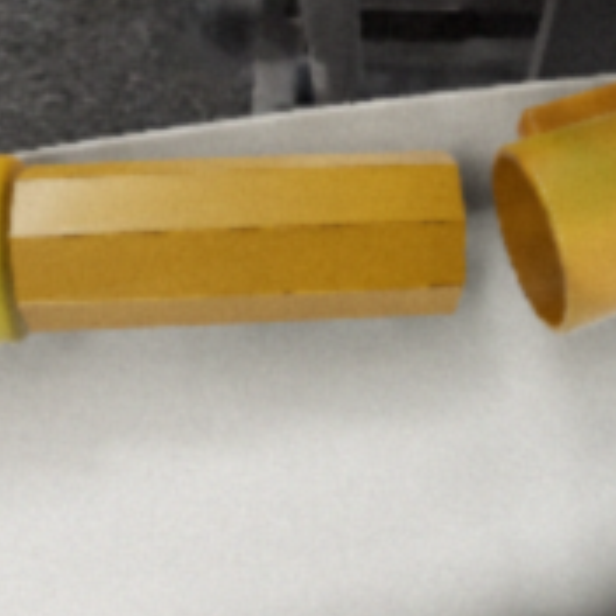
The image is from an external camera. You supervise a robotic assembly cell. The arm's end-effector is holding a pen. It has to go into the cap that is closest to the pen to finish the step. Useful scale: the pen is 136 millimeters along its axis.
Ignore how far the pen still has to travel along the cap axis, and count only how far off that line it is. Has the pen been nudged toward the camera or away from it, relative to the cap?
Away from it
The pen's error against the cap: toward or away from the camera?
Away
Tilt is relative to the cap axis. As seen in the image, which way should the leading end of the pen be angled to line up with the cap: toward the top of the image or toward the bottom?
top
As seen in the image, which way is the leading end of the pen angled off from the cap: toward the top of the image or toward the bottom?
bottom
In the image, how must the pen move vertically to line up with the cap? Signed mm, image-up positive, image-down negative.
-3 mm
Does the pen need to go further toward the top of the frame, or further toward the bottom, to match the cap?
Further toward the bottom
